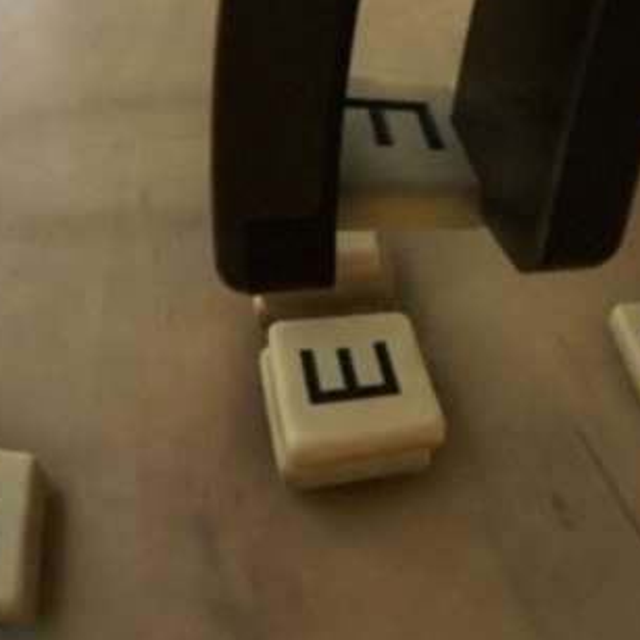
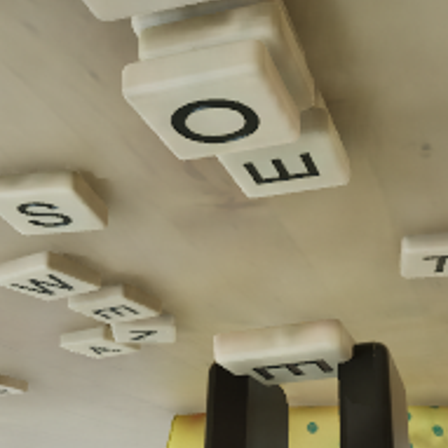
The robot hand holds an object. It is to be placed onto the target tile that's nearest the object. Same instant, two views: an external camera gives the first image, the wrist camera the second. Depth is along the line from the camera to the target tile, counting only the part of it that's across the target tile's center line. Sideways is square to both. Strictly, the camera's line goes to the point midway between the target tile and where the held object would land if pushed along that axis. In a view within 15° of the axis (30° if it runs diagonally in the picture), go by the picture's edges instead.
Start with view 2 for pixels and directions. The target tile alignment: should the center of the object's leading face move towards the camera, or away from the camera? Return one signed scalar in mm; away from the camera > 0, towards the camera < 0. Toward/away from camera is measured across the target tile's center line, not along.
0.3

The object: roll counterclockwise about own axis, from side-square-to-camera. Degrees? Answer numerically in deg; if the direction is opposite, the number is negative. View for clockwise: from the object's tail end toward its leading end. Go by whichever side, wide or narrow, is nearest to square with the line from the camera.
14

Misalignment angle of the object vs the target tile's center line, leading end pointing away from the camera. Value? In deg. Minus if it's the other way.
1

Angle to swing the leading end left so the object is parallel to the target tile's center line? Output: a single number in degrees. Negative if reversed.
-1
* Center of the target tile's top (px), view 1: x=352, y=372
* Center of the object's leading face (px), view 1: x=369, y=164
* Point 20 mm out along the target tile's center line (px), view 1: x=358, y=244
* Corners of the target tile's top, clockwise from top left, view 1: x=266, y=318, x=407, y=307, x=450, y=427, x=288, y=451
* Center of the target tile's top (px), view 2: x=284, y=169
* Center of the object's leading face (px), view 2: x=290, y=342
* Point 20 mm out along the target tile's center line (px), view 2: x=287, y=284
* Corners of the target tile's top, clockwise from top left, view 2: x=208, y=150, x=328, y=131, x=352, y=185, x=247, y=201
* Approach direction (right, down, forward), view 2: [-0.03, -0.96, 0.26]
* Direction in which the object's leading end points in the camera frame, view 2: [-0.06, -0.96, 0.28]
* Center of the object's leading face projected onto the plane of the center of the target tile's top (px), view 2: x=285, y=168
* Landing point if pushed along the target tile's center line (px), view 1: x=354, y=370

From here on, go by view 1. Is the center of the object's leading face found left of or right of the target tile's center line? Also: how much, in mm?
0.2 mm right

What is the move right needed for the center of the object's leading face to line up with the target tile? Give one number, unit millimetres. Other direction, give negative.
-0.2

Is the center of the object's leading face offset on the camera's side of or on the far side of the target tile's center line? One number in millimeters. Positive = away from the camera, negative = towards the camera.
0.3
